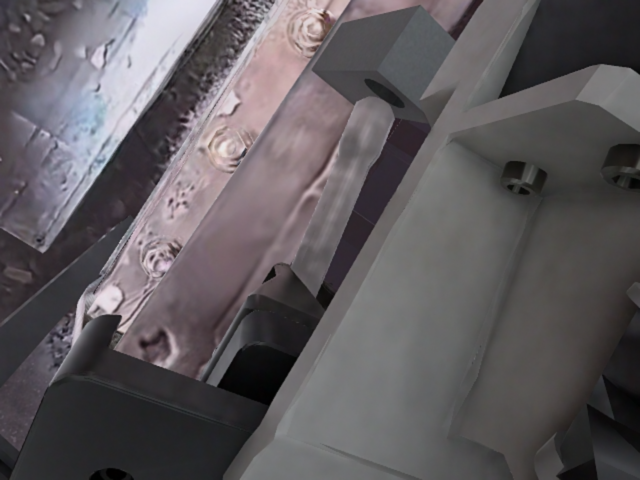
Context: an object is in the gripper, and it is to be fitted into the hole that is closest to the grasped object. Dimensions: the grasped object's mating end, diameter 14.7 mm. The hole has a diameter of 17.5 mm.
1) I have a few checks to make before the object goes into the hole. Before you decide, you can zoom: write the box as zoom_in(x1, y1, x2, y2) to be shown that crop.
zoom_in(260, 10, 510, 260)
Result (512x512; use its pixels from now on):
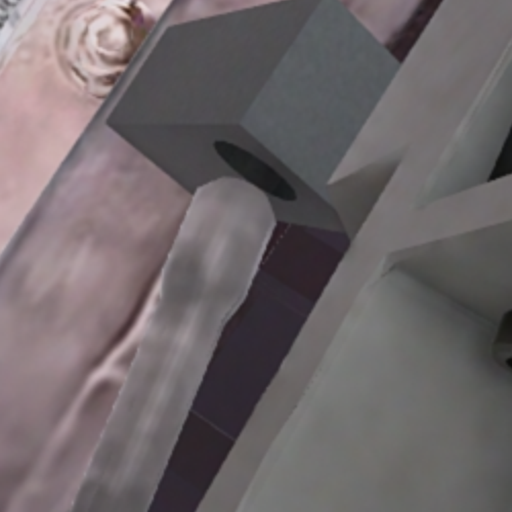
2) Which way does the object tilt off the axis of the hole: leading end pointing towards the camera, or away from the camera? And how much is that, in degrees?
away, 13.5°
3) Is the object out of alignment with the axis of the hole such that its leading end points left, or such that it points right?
left
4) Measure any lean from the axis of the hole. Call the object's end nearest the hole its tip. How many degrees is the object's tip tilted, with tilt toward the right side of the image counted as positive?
-10.6°
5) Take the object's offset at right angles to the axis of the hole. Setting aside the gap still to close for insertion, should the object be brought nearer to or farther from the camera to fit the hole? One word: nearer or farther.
farther
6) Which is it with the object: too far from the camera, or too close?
Too close to the camera, 4.1 mm.
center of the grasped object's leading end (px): (241,193)
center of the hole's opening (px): (255,171)
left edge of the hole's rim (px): (213,142)
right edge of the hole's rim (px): (296,200)
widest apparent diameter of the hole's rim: 100 px
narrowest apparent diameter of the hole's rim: 24 px
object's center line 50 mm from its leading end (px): (131,456)
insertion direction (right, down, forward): [0.56, -0.82, -0.07]
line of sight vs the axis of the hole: 76.6°
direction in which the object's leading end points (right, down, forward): [0.38, -0.91, 0.15]
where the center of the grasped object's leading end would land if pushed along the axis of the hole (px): (259,167)
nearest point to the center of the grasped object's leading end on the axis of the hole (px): (237,197)
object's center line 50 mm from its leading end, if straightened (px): (80,432)
